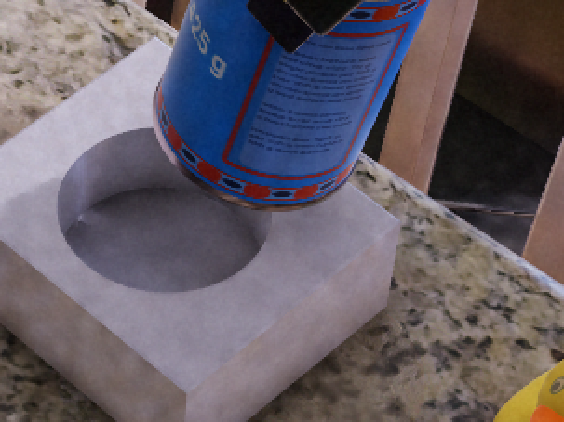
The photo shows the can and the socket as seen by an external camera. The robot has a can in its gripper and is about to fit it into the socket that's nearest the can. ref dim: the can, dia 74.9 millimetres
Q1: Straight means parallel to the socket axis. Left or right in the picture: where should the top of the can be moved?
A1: Left
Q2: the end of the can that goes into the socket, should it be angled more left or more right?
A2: right
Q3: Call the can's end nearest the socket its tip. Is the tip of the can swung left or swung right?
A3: It's swung left.
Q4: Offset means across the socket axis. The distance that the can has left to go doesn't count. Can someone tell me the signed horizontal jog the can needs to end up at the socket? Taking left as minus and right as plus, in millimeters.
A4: -29.8 mm
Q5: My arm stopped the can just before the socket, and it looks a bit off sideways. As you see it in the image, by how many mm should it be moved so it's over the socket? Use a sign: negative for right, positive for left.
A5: +29.8 mm
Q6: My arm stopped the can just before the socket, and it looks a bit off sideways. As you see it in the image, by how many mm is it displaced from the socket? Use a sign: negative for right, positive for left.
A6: -29.8 mm
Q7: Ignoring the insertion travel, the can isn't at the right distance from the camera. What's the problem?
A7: It's too far from the camera.
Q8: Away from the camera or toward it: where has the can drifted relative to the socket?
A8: Away from it
